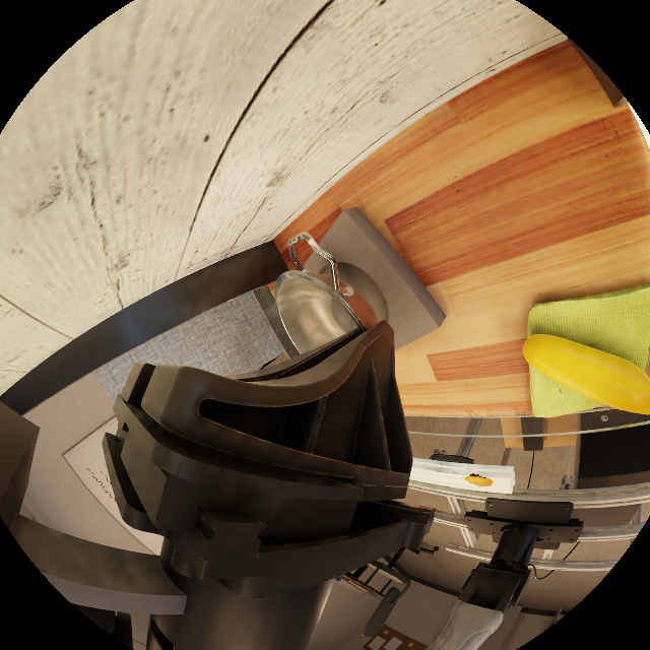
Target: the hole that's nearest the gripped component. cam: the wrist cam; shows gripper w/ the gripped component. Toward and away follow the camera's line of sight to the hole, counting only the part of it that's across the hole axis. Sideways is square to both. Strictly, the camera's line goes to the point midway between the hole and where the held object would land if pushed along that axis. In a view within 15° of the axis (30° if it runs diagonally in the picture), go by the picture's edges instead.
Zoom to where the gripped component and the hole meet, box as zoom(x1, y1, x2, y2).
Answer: zoom(280, 150, 520, 390)
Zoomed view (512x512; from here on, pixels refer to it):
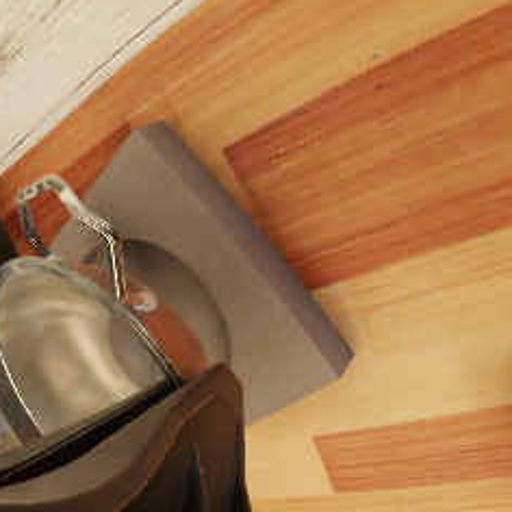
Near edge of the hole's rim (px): (205, 283)
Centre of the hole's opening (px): (144, 331)
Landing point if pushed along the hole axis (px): (200, 316)
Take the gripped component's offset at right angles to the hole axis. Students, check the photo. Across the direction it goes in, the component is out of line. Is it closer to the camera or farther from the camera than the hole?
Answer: Closer
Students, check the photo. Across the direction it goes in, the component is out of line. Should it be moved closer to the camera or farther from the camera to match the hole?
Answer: Farther
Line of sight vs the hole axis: 46 degrees
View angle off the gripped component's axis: 57 degrees
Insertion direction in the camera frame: [0.64, -0.47, 0.61]
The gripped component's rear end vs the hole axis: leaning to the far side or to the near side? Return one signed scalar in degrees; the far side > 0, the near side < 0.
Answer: 10
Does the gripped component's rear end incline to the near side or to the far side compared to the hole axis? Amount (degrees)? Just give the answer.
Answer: Far side, 10 degrees
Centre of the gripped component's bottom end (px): (150, 356)
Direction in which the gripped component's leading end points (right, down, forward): [0.71, -0.53, 0.47]
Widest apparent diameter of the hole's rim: 195 px
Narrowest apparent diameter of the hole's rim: 136 px
